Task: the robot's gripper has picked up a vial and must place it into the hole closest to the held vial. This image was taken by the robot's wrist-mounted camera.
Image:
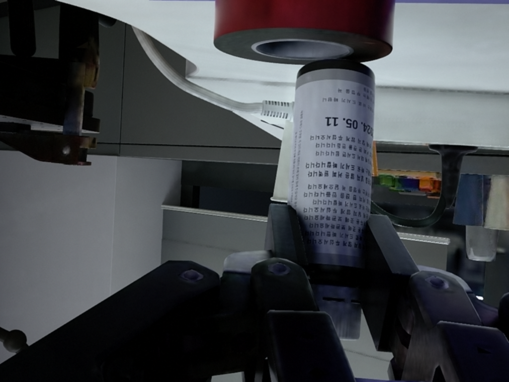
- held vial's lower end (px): [335, 73]
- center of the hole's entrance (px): [302, 50]
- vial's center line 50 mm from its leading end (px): [326, 236]
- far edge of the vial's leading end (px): [333, 87]
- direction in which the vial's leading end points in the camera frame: [0.08, -0.98, 0.20]
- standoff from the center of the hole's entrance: 4.9 mm
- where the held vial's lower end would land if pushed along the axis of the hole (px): [336, 56]
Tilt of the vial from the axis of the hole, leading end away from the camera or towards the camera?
away
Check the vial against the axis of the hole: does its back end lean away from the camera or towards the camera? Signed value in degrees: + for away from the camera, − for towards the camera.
-15
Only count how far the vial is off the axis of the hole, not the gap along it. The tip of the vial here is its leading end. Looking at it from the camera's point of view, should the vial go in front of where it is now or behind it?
front
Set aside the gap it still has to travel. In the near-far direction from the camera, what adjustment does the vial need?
Move it nearer the camera.
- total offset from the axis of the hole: 13.0 mm
